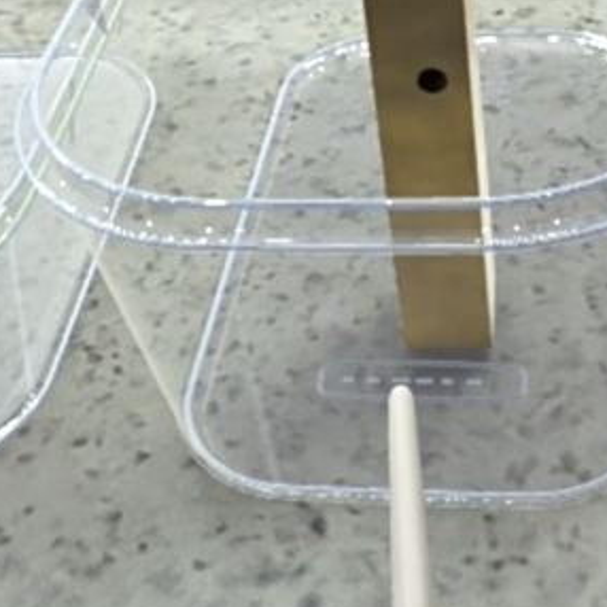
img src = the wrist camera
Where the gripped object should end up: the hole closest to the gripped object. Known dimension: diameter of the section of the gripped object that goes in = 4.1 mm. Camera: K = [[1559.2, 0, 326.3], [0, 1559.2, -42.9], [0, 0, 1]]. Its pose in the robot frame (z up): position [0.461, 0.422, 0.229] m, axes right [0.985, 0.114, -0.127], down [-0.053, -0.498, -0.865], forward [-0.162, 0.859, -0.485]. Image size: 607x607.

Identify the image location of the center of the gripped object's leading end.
[400, 390]
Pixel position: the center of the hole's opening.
[432, 80]
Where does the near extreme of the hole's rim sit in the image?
[433, 68]
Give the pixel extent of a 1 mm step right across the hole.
5.5
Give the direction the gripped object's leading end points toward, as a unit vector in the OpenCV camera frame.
[0.00, -0.43, 0.90]
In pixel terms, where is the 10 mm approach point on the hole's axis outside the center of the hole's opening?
[429, 112]
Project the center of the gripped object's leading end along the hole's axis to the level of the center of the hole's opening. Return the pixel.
[431, 77]
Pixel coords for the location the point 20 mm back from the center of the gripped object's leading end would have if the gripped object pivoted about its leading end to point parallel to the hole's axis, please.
[389, 505]
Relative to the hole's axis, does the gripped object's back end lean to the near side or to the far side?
near side
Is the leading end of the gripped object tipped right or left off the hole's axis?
left
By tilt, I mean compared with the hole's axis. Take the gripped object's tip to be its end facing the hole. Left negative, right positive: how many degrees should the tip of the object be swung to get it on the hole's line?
6°
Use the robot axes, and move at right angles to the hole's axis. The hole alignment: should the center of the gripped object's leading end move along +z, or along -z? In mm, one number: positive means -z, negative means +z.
+1
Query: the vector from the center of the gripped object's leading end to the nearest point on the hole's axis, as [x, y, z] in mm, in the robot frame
[0.0, 0.0, -0.8]
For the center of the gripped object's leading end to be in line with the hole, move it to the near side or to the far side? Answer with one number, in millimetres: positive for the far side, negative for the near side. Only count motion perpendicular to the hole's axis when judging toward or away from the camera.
+1
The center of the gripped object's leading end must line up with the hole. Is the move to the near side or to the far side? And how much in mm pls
1 mm to the far side
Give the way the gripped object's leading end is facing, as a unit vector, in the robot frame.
[-0.12, 0.99, -0.07]
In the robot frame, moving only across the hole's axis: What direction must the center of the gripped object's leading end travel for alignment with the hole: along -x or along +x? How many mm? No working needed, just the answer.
0 mm
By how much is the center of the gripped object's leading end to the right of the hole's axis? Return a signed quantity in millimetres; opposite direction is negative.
0
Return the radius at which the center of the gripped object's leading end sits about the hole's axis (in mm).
1
